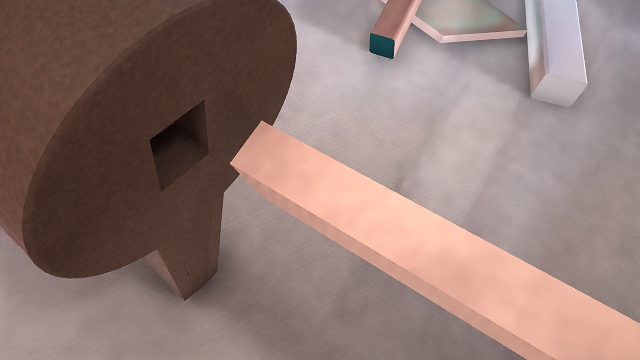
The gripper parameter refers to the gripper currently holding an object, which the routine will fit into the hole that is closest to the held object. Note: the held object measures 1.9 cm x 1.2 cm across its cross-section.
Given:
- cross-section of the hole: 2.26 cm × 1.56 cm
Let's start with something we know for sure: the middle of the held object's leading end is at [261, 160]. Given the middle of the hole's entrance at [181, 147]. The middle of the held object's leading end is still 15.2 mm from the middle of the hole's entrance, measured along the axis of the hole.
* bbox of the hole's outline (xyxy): [149, 99, 208, 192]
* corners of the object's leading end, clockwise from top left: [261, 120], [290, 157], [262, 196], [229, 163]
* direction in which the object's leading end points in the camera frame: [-0.77, -0.44, 0.46]
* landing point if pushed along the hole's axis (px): [216, 122]
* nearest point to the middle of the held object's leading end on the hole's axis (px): [228, 188]
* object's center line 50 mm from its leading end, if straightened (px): [430, 302]
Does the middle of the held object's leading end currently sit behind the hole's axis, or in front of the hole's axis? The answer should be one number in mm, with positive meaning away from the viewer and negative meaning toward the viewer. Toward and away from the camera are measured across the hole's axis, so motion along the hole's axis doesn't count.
5
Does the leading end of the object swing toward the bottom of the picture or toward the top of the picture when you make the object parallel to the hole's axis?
up
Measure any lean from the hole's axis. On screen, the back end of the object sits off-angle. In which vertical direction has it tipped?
Up
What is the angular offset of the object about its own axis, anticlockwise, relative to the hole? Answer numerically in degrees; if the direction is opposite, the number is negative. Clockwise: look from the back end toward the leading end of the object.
19
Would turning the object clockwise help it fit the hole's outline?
Yes.
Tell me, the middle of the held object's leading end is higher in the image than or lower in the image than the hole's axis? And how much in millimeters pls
higher, 10 mm
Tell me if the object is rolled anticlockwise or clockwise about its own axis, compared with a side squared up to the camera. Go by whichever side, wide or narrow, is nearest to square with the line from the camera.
clockwise
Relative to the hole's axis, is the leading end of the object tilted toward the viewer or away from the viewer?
away
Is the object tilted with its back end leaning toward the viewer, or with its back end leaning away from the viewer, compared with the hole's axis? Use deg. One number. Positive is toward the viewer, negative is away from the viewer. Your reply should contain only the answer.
13
